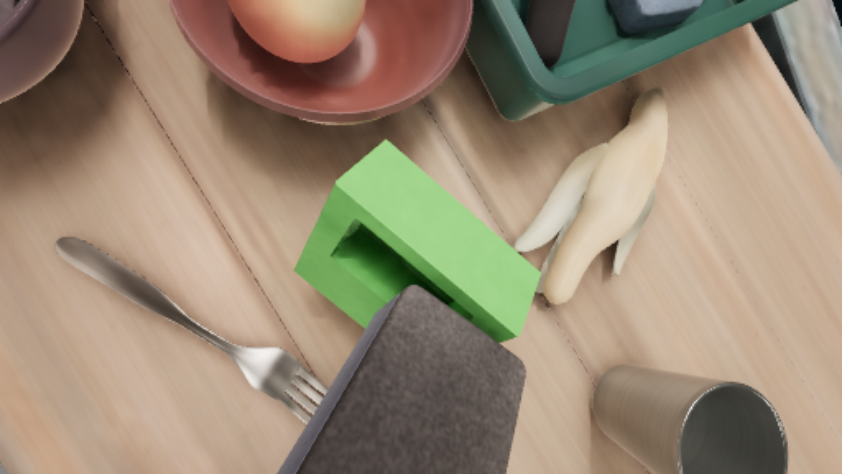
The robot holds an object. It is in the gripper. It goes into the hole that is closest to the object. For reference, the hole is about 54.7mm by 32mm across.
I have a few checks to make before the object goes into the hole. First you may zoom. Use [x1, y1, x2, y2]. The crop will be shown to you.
[280, 64, 690, 474]
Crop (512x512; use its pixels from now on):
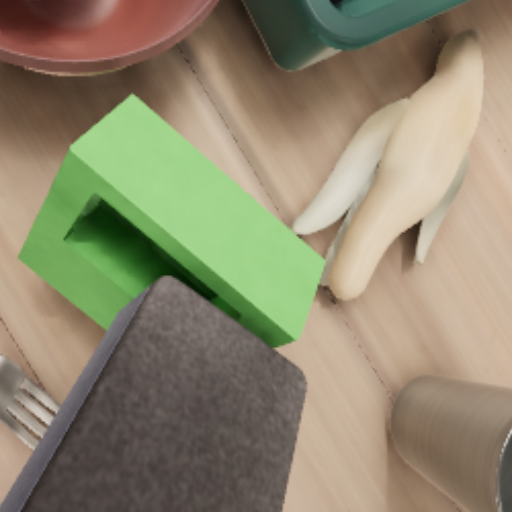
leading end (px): (213, 335)
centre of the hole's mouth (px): (146, 275)
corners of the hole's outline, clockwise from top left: (93, 190), (243, 316), (188, 343), (62, 240)
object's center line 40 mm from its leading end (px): (156, 477)
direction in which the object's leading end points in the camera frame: [0.39, -0.64, 0.66]
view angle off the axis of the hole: 58 degrees
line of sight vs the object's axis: 60 degrees
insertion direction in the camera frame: [0.45, -0.61, 0.65]
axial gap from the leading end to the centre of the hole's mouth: 5 mm
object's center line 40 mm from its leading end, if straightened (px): (145, 471)
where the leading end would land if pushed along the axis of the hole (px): (220, 322)
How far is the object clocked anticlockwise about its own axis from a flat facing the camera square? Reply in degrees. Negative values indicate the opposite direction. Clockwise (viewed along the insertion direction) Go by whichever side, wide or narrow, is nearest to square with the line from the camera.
-23
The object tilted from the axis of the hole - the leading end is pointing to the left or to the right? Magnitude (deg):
left, 4 degrees
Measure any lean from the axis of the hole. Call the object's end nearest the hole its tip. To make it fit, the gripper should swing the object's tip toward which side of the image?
Right
